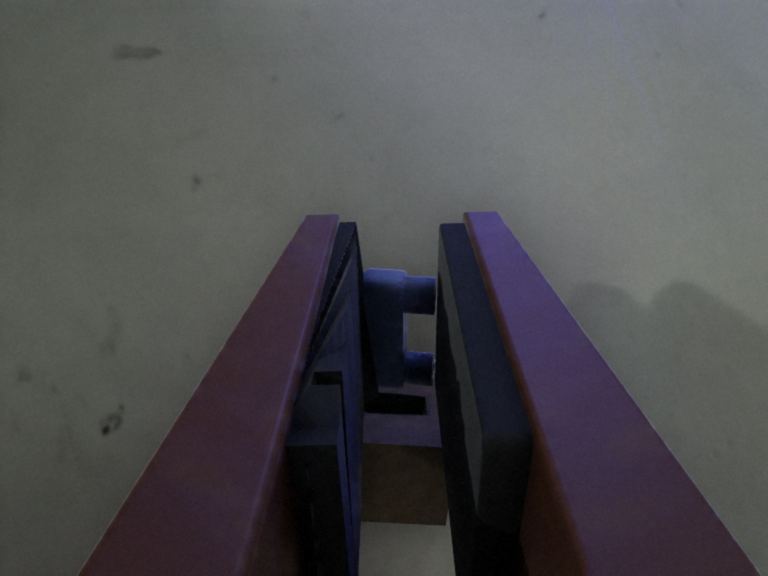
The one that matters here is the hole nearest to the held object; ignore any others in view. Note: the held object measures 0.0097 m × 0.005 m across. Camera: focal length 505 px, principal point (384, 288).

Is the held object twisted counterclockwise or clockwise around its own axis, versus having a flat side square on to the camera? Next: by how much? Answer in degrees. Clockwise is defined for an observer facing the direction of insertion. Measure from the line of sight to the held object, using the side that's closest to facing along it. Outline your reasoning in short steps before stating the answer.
Across its leading end, its midline runs from (367, 379) to (432, 384)
Square to the camera, that would run from (366, 382) to (432, 381)
So it's rolled about 9° clockwise
Answer: Clockwise, 9°
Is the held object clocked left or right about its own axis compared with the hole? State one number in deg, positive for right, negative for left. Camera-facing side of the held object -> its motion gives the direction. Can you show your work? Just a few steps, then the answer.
Across its leading end, its midline runs from (367, 379) to (432, 384)
Matched to the hole, that would run from (366, 383) to (432, 380)
So it's rolled about 10° left
Answer: -10
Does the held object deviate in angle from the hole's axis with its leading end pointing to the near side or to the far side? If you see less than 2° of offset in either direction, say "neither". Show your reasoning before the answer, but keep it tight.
If it were straight, the held object would be seen about 58° from end-on
It's seen about 46° from end-on
Its rear end leans 58 - 46 = 12° to the near side, so its leading end points to the far side
Answer: Far side
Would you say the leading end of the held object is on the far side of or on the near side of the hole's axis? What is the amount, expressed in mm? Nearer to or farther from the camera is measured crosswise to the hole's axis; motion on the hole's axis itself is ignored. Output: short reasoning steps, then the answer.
Leading end at (399, 381), hole at (394, 403)
Gap along the axis ≈ 9.0 mm
Pushed straight in, it lands at (394, 432)
Its miss has a component of 28.5 px to the near side
Scale that way ≈ 3.76 px/mm
Offset = 28.5 / 3.76 = 7.6 mm
Answer: Near side, 7.6 mm
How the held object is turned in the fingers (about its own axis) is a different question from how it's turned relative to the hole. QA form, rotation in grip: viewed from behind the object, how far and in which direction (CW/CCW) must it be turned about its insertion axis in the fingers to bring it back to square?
8° CCW
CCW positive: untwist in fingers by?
+8°
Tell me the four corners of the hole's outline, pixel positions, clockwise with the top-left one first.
(363, 391), (424, 395), (428, 416), (362, 412)
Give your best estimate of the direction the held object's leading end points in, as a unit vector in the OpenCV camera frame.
[0.03, 0.84, 0.54]
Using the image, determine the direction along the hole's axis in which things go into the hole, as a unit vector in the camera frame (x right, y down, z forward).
[-0.08, 0.93, 0.37]
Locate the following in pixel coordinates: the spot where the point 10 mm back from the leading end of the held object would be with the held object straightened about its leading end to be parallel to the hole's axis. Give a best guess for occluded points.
(406, 320)
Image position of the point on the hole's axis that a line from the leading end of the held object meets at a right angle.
(399, 356)
